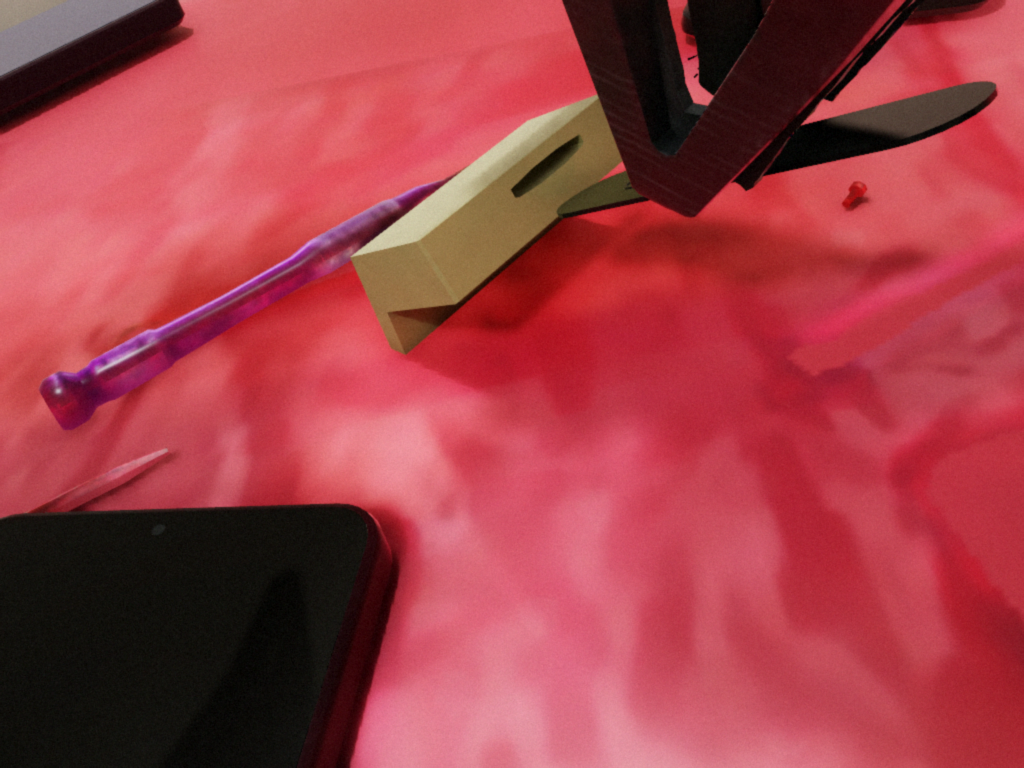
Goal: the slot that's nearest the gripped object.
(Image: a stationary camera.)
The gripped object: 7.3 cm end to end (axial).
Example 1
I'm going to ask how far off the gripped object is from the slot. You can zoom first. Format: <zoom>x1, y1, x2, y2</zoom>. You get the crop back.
<zoom>350, 0, 890, 540</zoom>
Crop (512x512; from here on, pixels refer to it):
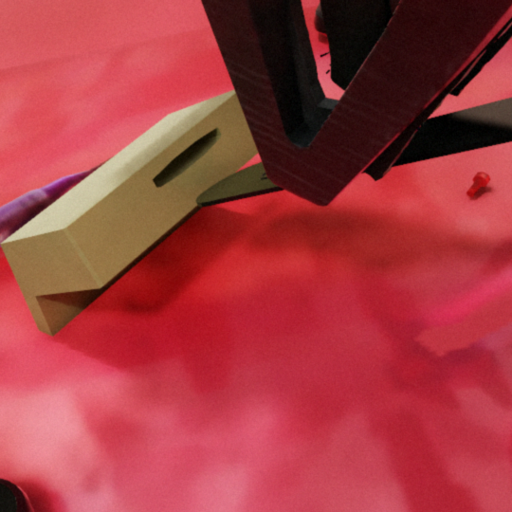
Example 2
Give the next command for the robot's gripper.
Move the gripped object 6.7 mm up in the image and 1.6 mm closer to the camera. Then slide it straight in.
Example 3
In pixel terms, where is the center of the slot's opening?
(188, 157)
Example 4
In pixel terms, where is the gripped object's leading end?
(211, 189)
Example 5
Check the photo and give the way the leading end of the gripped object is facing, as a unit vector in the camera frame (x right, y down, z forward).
[-0.59, -0.01, 0.81]
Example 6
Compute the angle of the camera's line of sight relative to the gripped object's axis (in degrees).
41°
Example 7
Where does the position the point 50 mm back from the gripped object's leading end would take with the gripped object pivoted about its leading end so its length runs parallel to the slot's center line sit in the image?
(436, 134)
